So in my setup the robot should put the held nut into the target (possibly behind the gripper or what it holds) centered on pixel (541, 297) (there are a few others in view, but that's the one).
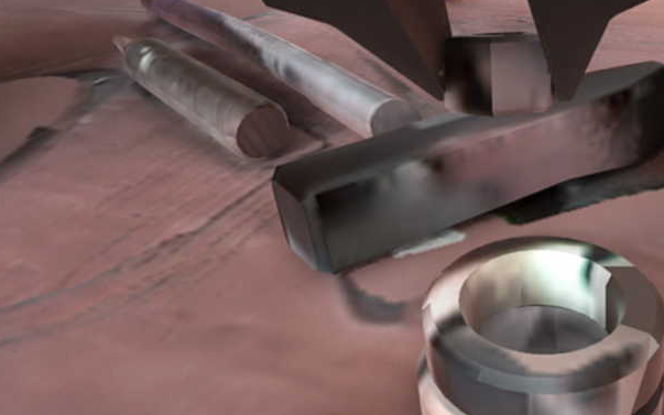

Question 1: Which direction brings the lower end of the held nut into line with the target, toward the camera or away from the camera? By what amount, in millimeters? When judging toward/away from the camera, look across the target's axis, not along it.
away, 3.1 mm
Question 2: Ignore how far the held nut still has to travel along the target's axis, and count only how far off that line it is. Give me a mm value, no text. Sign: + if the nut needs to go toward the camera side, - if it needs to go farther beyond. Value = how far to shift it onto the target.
-3.1
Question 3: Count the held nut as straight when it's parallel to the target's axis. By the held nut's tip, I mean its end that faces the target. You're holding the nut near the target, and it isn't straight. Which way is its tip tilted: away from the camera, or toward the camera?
toward
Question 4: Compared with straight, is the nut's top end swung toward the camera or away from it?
The top end is swung away from the camera.
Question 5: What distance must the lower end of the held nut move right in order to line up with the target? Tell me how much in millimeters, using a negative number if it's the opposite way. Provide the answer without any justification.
4.5
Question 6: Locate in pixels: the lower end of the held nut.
(501, 108)
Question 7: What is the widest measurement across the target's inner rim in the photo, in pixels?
164 px
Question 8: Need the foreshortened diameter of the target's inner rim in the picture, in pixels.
102 px
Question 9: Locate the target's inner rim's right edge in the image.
(623, 296)
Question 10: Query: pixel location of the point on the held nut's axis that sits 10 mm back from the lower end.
(499, 33)
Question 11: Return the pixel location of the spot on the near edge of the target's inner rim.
(545, 353)
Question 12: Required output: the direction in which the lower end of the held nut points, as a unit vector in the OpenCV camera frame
[0.04, 0.98, 0.17]
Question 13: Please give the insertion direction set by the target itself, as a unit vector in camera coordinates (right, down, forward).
[0.09, 0.91, 0.41]
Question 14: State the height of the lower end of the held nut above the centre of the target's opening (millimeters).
33.9 mm
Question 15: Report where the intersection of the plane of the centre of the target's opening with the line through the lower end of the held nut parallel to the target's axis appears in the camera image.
(512, 310)
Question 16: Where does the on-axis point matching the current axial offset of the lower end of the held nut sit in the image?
(534, 98)
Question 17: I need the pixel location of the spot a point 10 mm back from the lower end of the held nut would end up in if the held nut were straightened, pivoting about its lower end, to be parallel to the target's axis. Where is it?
(497, 37)
